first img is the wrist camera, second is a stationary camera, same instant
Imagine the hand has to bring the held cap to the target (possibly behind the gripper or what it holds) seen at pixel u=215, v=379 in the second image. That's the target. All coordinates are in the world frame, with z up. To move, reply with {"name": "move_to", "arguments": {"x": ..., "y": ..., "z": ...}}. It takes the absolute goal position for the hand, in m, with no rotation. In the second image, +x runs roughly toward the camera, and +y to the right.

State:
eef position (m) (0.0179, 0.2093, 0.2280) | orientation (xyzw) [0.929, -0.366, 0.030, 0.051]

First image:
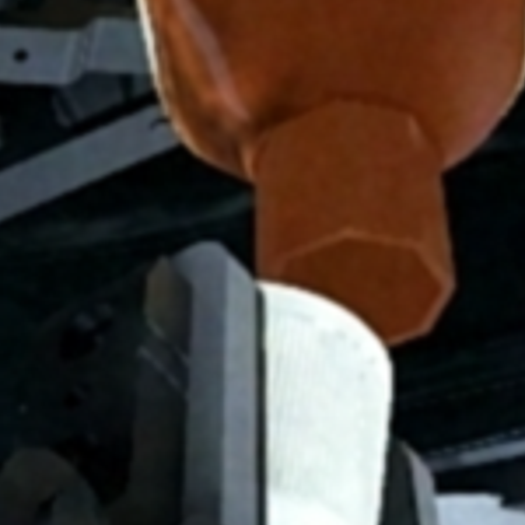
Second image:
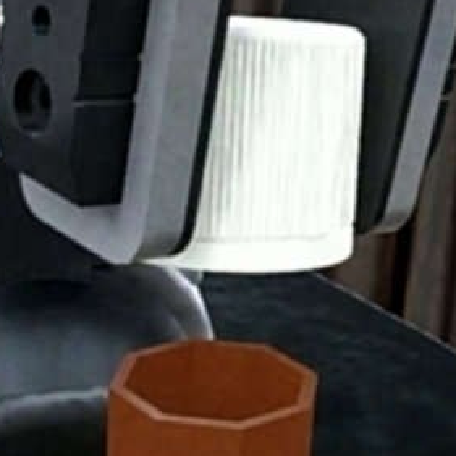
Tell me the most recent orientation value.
[0.929, -0.366, 0.030, 0.051]
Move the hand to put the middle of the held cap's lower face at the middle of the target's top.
{"name": "move_to", "arguments": {"x": 0.0290, "y": 0.2102, "z": 0.2161}}
